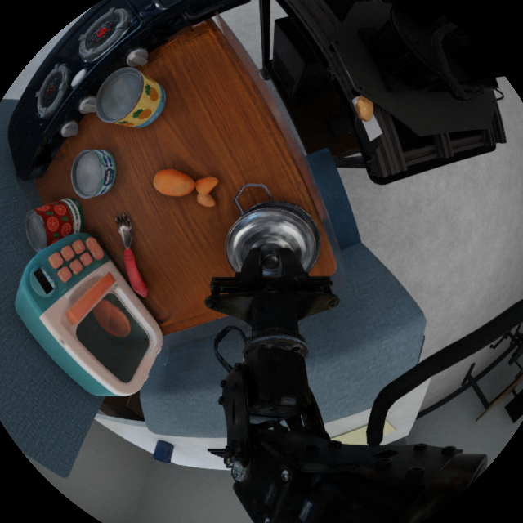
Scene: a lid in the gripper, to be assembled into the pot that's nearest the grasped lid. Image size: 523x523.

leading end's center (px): (271, 250)
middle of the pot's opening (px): (275, 246)
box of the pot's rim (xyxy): [231, 202, 319, 284]
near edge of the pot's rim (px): (272, 202)
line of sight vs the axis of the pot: 21°
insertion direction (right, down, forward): [0.03, -0.42, 0.91]

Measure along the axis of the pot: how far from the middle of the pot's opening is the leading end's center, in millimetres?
Hard to tell from this far: about 0 to 16 mm. A closer look would settle it.
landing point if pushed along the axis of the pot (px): (271, 247)
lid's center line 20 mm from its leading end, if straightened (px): (271, 258)

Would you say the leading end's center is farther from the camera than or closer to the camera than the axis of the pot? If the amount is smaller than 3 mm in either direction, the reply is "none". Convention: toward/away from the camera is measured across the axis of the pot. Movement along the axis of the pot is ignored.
none

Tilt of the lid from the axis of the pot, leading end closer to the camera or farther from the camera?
closer

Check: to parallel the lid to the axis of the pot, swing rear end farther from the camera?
no
